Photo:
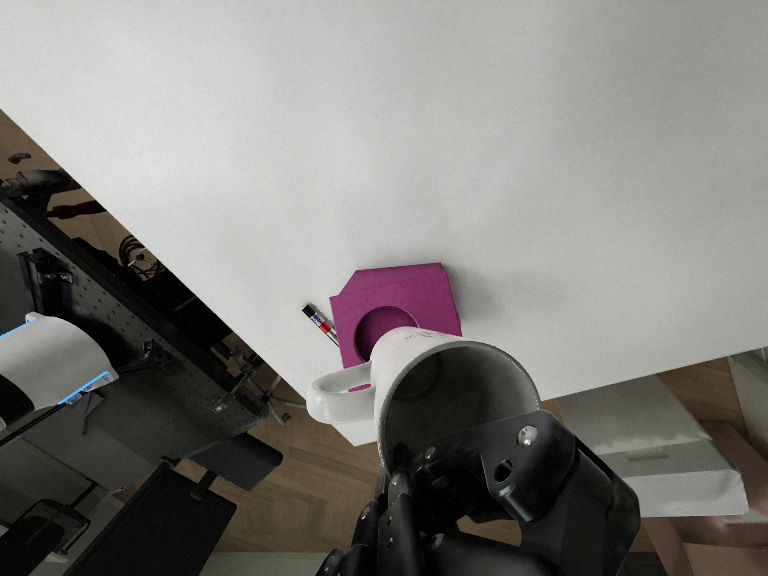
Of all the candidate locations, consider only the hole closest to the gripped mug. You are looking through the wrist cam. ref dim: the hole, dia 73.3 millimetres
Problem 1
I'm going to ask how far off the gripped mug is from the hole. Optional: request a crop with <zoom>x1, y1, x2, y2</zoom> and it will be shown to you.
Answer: <zoom>300, 260, 520, 480</zoom>
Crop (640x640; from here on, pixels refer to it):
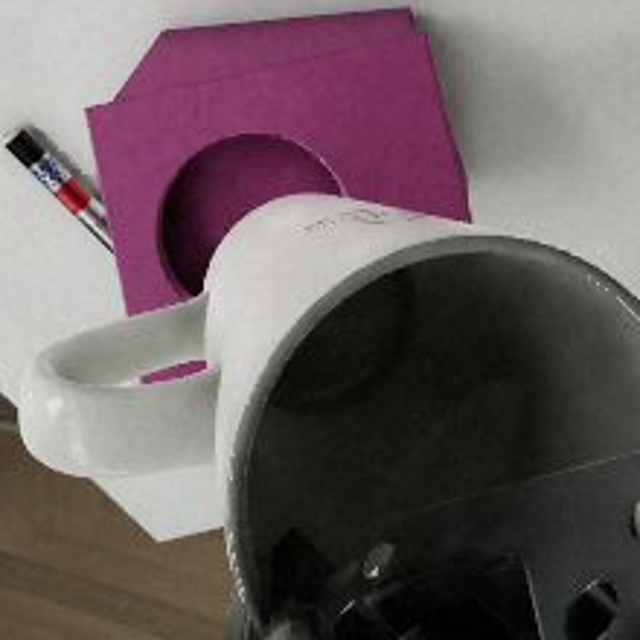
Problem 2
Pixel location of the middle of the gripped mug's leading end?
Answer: (308, 300)
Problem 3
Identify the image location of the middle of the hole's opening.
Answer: (254, 231)
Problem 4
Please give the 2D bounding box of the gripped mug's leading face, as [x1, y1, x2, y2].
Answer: [201, 193, 411, 409]
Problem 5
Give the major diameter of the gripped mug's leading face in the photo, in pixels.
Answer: 218 px
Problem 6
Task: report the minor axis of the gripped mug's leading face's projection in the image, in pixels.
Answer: 207 px
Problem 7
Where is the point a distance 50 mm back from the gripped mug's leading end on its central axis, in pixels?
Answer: (351, 347)
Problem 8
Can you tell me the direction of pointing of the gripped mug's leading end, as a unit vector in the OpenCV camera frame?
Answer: [-0.14, 0.03, 0.99]
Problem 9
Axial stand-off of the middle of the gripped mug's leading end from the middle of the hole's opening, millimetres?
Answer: Hard to tell when looking along the axis: about 10 to 41 mm. A side view would help.
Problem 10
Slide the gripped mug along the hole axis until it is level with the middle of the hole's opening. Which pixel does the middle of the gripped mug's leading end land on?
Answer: (303, 283)
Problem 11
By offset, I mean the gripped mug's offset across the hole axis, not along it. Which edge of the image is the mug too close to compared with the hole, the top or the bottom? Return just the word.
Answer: bottom
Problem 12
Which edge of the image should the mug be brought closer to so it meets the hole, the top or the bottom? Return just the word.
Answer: top
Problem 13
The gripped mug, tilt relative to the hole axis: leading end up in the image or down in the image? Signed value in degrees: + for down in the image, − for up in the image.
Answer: -3
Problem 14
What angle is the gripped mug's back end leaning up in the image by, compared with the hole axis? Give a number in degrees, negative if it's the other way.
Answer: -3
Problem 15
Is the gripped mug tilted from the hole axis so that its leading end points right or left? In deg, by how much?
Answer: Left, 9 degrees
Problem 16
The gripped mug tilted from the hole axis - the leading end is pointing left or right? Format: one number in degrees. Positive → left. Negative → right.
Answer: 9
